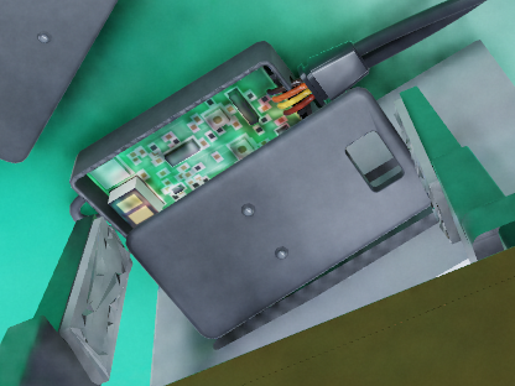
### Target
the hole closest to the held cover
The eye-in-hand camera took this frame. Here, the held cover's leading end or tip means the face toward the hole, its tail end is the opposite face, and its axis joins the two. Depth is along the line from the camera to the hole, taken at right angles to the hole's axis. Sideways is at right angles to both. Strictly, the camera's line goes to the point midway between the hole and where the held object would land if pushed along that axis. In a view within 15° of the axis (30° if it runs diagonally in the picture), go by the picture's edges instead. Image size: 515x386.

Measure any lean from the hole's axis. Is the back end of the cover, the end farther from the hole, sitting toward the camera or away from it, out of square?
Away from it

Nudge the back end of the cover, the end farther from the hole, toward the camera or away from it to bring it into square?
Toward the camera
